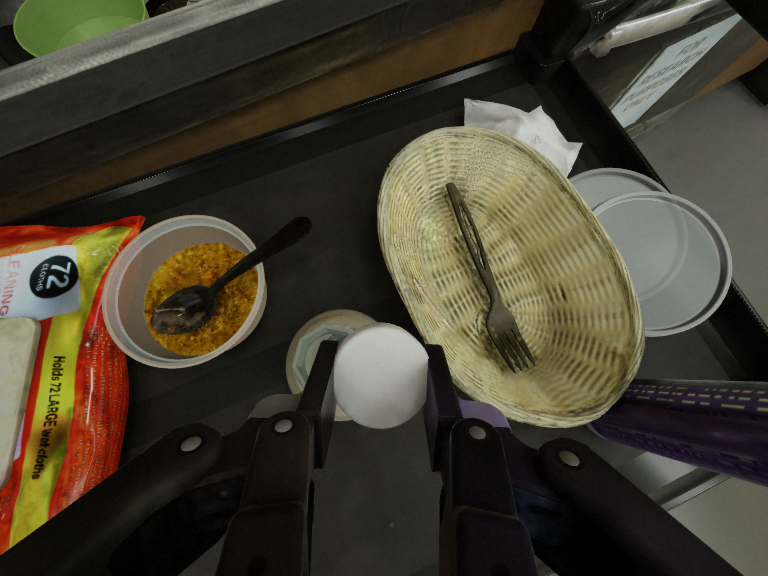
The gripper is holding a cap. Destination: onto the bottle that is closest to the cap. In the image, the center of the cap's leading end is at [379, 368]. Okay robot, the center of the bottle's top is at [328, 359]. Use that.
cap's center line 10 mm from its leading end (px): [381, 374]
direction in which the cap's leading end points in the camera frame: [-0.07, 0.04, 1.00]
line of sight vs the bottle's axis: 9.4 degrees
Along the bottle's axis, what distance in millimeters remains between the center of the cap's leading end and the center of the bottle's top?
Hard to tell from nearly end-on: roughly 0 to 11 mm. A look from the side would help.
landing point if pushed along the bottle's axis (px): [379, 368]
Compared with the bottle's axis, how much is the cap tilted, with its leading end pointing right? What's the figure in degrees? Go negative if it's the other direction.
-3.6
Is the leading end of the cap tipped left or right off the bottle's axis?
left
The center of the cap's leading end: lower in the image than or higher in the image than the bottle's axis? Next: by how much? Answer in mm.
lower, 3.4 mm
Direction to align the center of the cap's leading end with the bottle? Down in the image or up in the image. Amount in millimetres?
up, 3.4 mm
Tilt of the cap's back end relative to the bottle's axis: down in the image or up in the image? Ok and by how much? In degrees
down, 12.6 degrees
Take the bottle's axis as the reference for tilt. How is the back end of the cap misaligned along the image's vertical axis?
Tilted down
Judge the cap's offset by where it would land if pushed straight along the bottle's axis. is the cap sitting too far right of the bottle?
yes
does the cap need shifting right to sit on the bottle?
no
